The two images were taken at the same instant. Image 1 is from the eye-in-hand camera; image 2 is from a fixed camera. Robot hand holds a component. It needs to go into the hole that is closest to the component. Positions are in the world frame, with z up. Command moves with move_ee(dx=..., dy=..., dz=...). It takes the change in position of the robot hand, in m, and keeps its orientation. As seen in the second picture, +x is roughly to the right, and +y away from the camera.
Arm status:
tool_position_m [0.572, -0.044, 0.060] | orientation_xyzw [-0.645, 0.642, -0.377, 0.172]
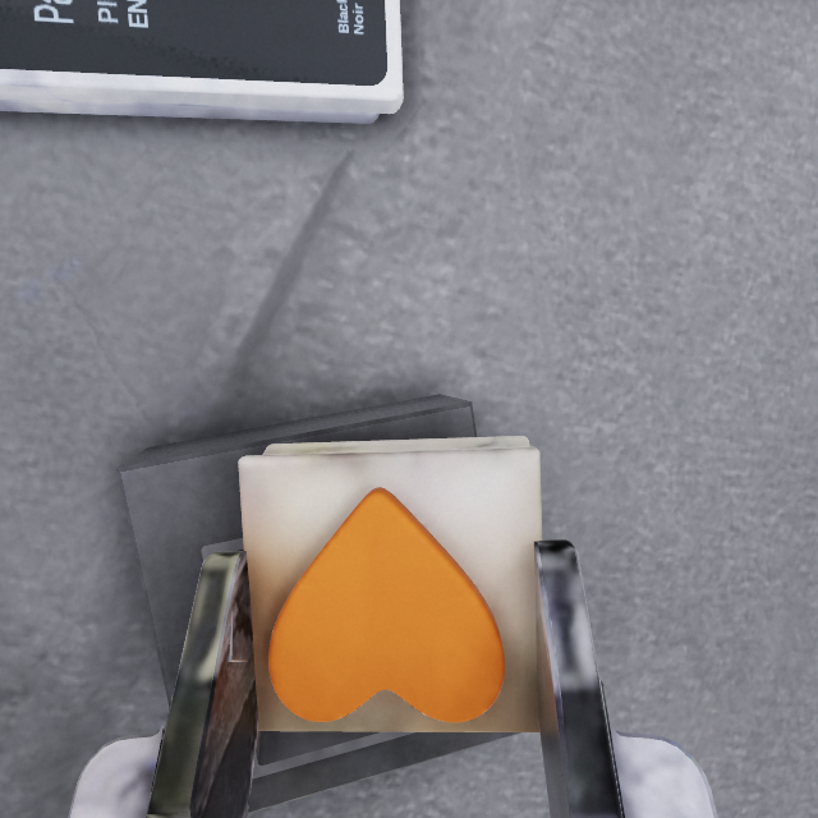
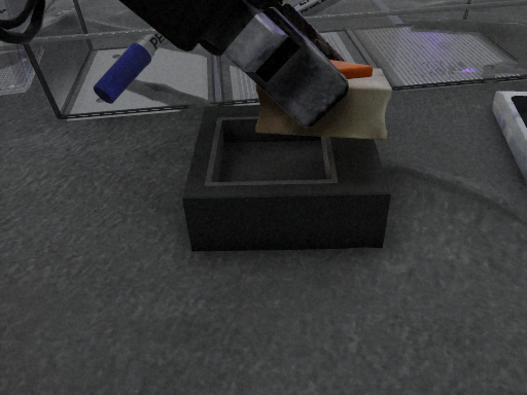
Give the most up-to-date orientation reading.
[-0.645, 0.642, -0.377, 0.172]
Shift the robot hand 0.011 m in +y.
move_ee(dx=0.000, dy=0.011, dz=0.000)
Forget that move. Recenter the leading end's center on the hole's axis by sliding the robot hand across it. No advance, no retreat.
move_ee(dx=-0.022, dy=0.011, dz=0.000)
